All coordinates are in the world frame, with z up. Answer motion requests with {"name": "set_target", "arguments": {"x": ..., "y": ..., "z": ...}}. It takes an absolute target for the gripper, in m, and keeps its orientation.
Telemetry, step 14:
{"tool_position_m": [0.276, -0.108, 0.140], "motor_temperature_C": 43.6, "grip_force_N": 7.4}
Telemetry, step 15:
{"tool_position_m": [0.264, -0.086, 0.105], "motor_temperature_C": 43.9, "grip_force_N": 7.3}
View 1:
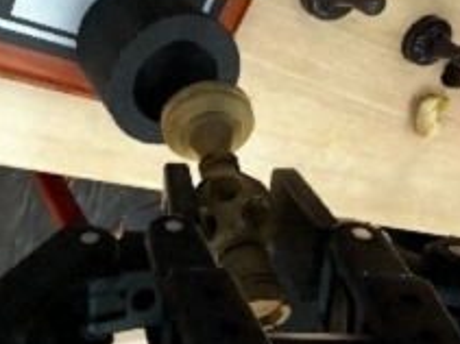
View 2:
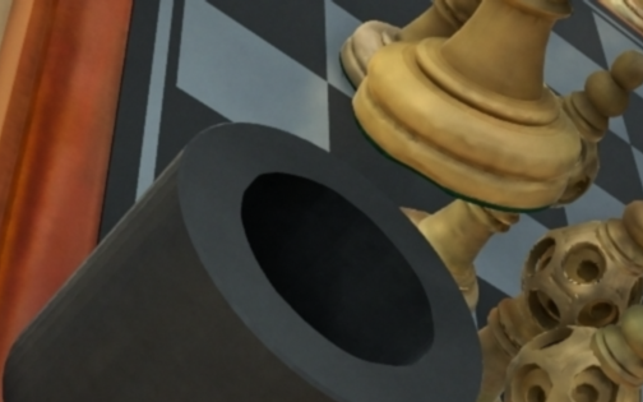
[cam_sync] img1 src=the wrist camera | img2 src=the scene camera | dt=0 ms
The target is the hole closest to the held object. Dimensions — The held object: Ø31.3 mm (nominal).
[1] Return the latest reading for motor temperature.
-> 43.9 C
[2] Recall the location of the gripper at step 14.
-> [0.276, -0.108, 0.140]
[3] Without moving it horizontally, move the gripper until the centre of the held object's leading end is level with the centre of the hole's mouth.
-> {"name": "set_target", "arguments": {"x": 0.264, "y": -0.086, "z": 0.080}}
